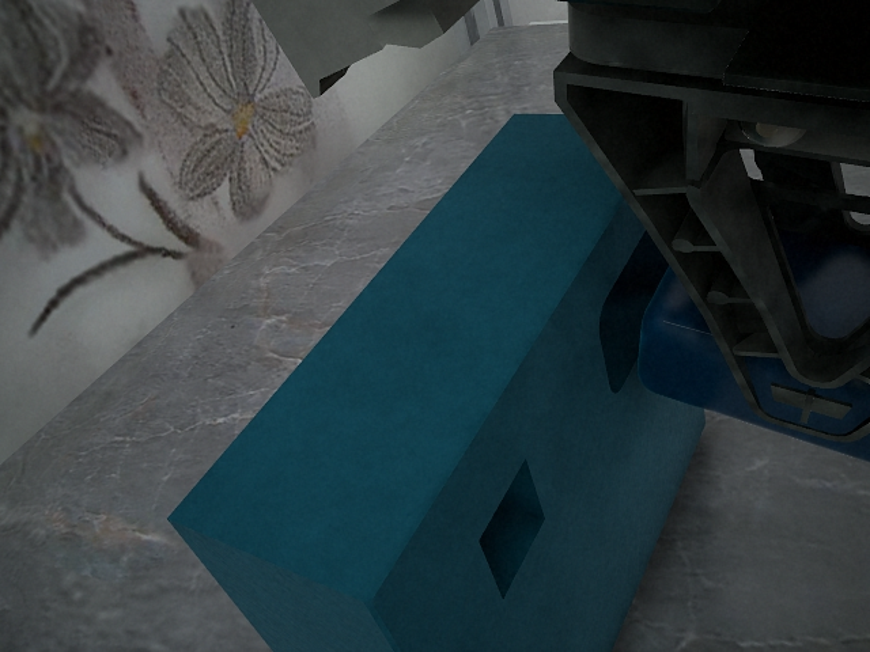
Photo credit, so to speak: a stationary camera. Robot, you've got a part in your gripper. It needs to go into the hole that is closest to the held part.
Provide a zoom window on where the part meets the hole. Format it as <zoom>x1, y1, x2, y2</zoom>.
<zoom>460, 110, 850, 500</zoom>
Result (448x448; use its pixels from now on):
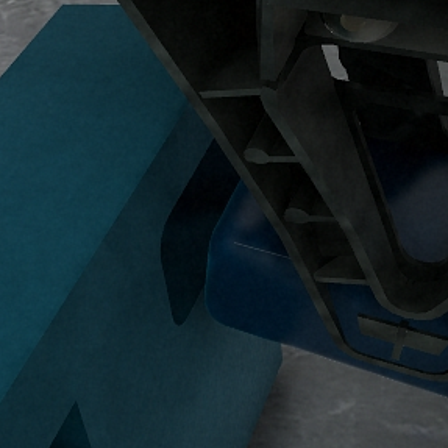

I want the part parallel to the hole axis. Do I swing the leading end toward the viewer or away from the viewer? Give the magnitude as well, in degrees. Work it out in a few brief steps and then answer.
Leading end at (234, 212)
10 mm back along its center line: (294, 228)
If it were straight, that would be at (294, 219)
The difference has a component of 2.0 px away from the viewer
At about 1.57 px/mm, that's 2.0 / 1.57 = 1.3 mm
Its rear end leans asin(1.3 / 10) = 7° that way, so its leading end points toward the viewer
Answer: 7° away

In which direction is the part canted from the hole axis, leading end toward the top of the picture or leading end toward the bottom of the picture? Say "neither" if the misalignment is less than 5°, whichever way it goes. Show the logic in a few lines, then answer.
Leading end at (234, 212)
10 mm back along its center line: (294, 228)
If it were straight, that would be at (294, 219)
The difference has a component of 8.5 px toward the bottom of the picture
At about 6.08 px/mm, that's 8.5 / 6.08 = 1.4 mm
Its rear end leans asin(1.4 / 10) = 8° that way, so its leading end points toward the top of the picture
Answer: up

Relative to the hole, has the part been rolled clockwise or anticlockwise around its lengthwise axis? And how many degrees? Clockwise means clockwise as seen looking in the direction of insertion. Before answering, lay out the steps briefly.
Across its leading end, its midline runs from (229, 251) to (239, 169)
Matched to the hole, that would run from (229, 251) to (240, 169)
So it's rolled about 0°
Answer: 0°

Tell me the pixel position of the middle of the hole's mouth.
(206, 217)

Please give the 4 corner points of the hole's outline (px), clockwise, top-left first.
(235, 101), (246, 201), (176, 338), (156, 237)

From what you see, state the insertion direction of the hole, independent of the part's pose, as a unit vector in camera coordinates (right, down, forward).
[-0.83, -0.15, 0.54]

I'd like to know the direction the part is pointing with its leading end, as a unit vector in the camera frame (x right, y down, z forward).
[-0.87, -0.28, 0.41]

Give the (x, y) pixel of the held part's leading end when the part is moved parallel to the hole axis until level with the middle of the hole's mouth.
(206, 208)

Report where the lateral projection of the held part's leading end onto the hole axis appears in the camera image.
(234, 221)

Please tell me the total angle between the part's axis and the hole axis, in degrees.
11
